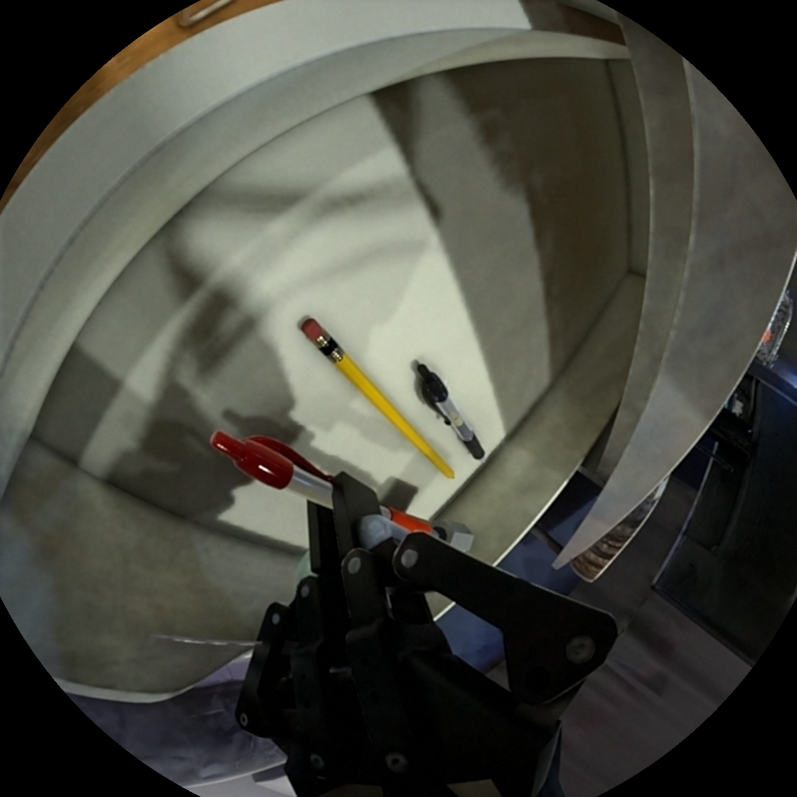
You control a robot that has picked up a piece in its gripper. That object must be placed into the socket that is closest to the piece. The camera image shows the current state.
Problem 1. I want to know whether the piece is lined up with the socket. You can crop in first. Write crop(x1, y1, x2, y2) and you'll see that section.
crop(370, 490, 470, 590)
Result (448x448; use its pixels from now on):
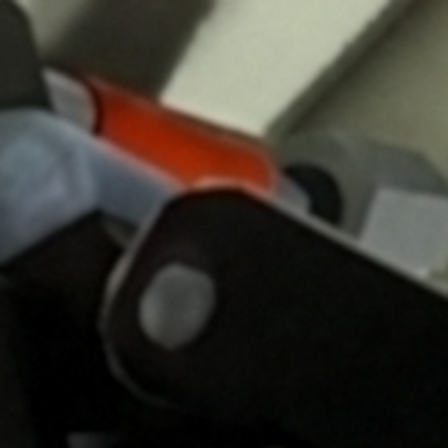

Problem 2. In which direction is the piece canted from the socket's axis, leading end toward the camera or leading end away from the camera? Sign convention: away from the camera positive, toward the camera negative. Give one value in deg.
-4

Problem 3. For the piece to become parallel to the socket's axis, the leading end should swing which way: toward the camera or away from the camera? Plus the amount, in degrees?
away, 4°

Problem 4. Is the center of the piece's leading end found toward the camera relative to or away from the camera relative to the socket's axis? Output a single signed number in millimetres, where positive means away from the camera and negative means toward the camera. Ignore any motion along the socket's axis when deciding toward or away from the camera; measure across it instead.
0.2

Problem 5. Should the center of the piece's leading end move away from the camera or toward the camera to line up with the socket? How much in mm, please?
toward, 0.2 mm

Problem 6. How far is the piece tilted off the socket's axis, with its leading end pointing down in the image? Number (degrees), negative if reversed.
5

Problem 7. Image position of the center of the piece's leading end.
(295, 206)

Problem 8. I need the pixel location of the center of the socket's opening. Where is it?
(301, 206)

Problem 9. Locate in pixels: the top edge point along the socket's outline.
(308, 162)

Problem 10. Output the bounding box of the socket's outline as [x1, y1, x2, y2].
[260, 162, 343, 250]

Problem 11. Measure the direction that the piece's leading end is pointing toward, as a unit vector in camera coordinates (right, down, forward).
[0.55, 0.51, 0.66]

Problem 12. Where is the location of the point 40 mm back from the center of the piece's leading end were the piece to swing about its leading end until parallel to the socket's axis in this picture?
(153, 184)

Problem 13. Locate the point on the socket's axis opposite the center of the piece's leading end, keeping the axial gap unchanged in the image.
(297, 205)
